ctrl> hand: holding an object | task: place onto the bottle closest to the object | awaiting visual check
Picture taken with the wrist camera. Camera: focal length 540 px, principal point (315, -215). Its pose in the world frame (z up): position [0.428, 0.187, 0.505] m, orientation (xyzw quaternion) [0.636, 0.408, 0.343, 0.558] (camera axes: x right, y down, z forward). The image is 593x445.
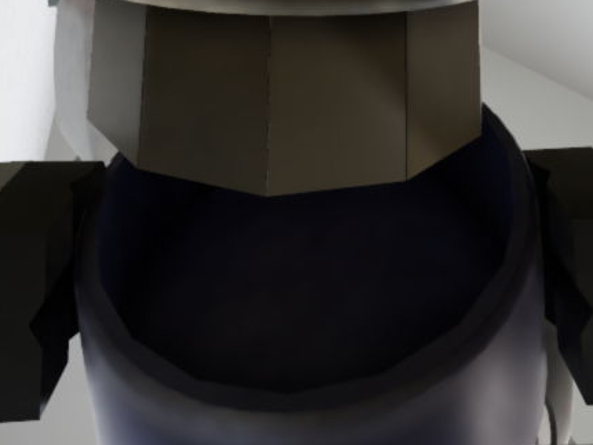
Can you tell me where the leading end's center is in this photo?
(306, 161)
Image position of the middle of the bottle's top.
(291, 81)
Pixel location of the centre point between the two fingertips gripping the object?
(312, 204)
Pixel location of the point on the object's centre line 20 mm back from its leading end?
(320, 304)
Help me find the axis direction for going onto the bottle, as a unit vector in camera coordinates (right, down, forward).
[0.02, -0.99, 0.14]
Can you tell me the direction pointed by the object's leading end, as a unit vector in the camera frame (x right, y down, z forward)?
[-0.09, -0.99, -0.05]
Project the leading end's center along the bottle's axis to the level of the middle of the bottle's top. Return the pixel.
(308, 80)
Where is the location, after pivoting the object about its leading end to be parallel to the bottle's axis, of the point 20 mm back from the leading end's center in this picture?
(303, 332)
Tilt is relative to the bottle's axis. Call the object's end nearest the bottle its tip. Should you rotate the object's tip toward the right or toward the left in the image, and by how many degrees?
Toward the right, 7°
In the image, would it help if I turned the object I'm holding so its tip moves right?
Yes
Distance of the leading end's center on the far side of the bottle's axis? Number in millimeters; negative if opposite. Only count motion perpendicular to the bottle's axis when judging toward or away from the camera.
0.1
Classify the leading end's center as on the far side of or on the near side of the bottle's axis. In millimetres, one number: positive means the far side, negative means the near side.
0.1
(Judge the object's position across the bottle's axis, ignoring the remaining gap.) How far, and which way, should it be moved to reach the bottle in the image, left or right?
2.3 mm left
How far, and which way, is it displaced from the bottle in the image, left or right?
2.3 mm right
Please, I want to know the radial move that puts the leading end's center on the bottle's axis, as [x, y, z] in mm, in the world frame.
[-1.1, -2.0, 0.0]
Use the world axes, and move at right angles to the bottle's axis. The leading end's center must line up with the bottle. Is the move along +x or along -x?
-x
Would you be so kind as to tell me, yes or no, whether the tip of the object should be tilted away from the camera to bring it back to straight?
Yes
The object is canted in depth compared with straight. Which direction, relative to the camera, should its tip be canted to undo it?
Away from the camera
